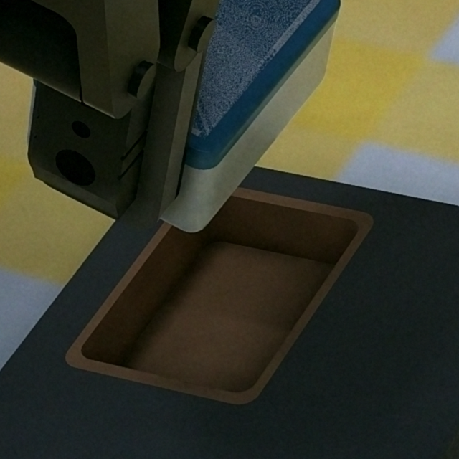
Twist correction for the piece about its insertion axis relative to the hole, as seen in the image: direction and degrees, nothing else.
counterclockwise 2°

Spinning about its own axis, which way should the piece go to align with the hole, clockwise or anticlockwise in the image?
It should go anticlockwise.

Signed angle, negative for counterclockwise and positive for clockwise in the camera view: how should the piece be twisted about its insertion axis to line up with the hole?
-2°

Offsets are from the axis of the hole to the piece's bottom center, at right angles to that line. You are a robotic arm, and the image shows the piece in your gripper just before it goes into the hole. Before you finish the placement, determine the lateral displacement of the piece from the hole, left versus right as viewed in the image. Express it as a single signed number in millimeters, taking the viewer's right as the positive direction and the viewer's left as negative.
-1 mm

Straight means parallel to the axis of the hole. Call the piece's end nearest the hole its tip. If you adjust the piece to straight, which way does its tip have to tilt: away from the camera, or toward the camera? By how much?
Toward the camera, 11 degrees

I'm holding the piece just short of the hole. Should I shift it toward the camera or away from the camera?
I should shift it away from the camera.

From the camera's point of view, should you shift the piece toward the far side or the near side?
The far side

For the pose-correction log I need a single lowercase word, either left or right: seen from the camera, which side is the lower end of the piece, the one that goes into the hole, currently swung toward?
left
